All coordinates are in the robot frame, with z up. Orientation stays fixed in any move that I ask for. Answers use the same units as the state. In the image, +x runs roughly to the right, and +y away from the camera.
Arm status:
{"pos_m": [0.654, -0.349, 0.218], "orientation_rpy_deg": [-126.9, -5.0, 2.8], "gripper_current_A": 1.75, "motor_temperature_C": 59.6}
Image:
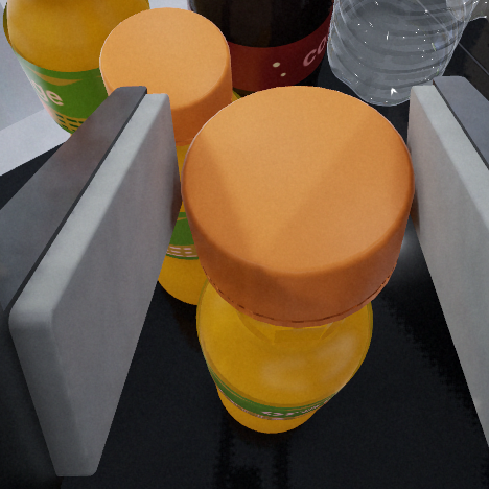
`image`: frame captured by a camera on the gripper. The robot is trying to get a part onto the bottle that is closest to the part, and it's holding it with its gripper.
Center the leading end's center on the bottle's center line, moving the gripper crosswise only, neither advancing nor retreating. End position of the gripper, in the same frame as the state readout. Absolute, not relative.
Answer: [0.656, -0.344, 0.218]

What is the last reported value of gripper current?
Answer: 1.75 A

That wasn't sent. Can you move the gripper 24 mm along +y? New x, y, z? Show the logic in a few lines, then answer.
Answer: Now at [0.654, -0.349, 0.218]
Move by [0.000, 0.024, 0.000]
x: 0.654 + 0.000 = 0.654
y: -0.349 + 0.024 = -0.325
z: 0.218 + 0.000 = 0.218
So: [0.654, -0.325, 0.218]
